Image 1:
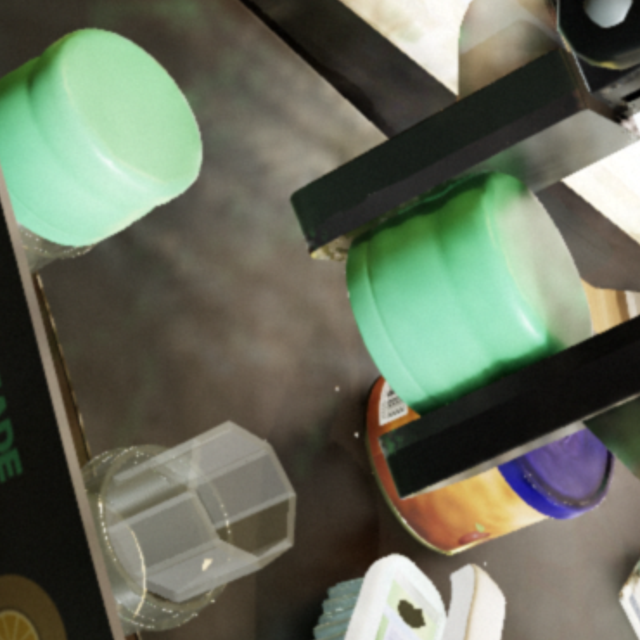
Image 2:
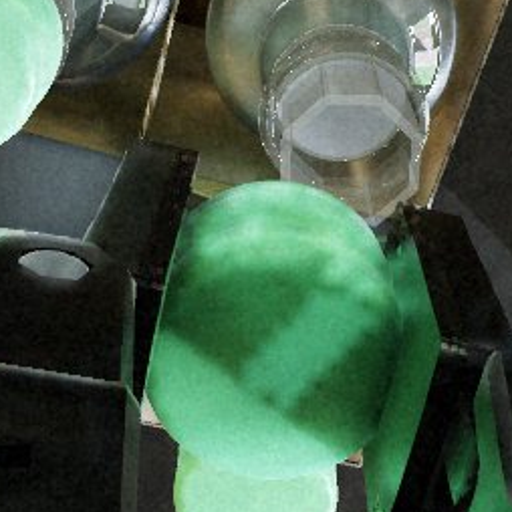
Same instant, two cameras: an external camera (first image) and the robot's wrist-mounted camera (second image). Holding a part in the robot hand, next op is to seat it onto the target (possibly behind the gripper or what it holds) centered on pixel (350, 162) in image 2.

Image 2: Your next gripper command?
Tilt the part's rear end 4° away from the camera, pivoting on its leading end. Shift the part 10 mm right. Then guide it straight on.
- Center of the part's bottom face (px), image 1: [409, 327]
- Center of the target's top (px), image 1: [244, 493]
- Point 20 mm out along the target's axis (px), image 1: [363, 440]
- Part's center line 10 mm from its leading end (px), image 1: [481, 294]
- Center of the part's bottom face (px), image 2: [273, 290]
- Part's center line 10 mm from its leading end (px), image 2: [273, 329]
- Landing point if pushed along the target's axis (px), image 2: [275, 175]
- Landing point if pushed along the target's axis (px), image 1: [199, 429]
